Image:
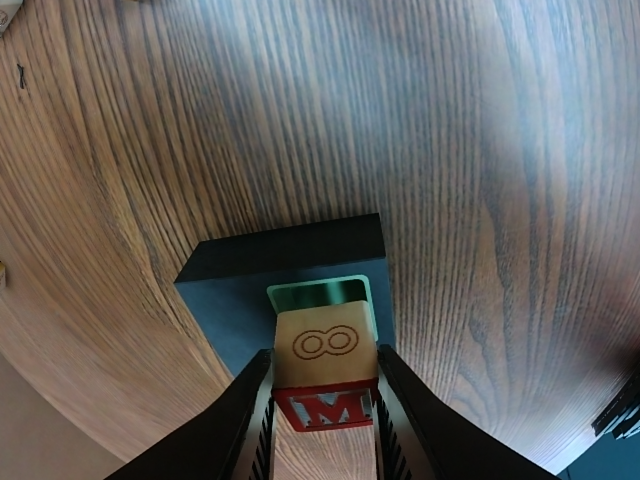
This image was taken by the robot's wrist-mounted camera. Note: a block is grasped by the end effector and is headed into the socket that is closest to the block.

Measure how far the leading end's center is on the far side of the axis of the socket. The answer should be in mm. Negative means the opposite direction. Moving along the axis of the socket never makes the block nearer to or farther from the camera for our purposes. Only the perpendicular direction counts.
1

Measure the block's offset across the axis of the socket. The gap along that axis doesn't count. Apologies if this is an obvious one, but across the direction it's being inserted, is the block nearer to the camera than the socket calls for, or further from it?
further

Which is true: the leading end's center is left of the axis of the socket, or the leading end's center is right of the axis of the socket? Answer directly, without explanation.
right

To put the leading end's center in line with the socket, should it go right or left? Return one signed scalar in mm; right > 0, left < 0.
-2

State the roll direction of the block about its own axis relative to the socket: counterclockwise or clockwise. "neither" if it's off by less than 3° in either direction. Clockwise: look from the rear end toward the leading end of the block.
neither

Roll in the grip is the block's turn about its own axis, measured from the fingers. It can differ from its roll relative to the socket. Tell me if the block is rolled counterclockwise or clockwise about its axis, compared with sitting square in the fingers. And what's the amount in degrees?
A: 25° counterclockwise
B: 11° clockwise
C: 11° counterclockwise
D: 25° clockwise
C

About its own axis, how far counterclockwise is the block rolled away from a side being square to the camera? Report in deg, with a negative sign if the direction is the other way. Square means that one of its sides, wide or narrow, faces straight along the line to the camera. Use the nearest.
8

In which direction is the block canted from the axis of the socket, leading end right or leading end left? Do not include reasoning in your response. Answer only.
left

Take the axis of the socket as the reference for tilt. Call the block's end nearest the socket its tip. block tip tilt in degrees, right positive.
-5
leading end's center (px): (329, 334)
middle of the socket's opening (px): (325, 317)
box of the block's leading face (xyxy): [276, 297, 375, 363]
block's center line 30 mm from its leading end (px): (332, 410)

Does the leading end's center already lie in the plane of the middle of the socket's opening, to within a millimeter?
no
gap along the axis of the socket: 7 mm
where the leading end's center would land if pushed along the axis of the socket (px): (330, 320)
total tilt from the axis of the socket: 5°
